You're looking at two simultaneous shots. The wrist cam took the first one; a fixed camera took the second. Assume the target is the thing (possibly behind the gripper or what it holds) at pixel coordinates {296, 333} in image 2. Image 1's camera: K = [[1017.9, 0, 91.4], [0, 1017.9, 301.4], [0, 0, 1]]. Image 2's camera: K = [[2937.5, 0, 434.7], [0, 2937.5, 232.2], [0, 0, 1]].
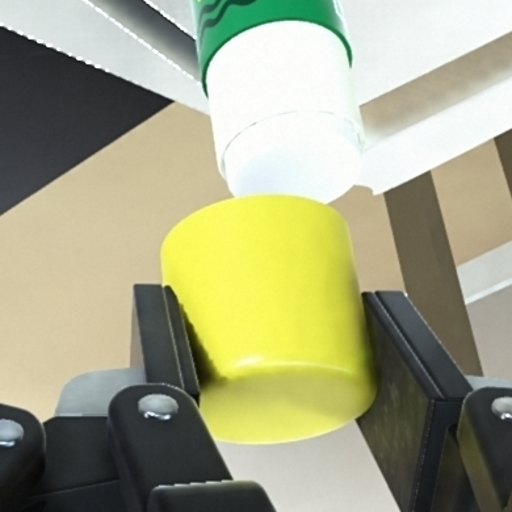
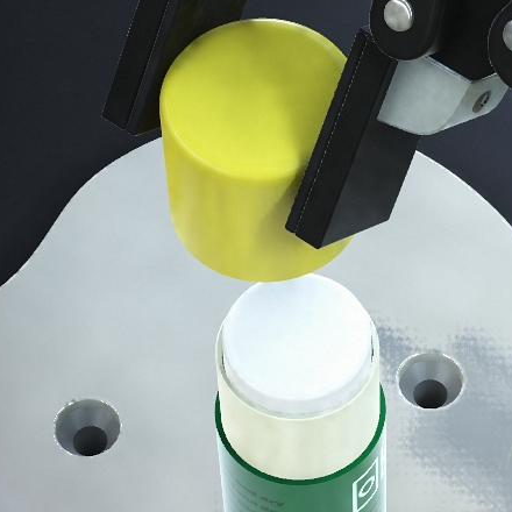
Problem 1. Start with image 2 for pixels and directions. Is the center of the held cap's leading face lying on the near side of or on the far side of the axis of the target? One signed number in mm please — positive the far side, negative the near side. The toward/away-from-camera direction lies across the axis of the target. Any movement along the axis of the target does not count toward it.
+13

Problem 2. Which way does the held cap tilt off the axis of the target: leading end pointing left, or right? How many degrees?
0°
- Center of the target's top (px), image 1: (295, 177)
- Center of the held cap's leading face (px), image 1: (254, 247)
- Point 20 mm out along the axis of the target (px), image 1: (311, 271)
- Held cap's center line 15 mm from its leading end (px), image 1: (264, 326)
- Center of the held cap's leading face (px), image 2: (267, 201)
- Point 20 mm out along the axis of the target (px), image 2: (293, 268)
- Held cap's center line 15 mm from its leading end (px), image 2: (263, 147)
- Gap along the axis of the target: 20 mm
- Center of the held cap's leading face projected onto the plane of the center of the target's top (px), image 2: (271, 266)
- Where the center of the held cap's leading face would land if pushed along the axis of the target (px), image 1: (240, 153)
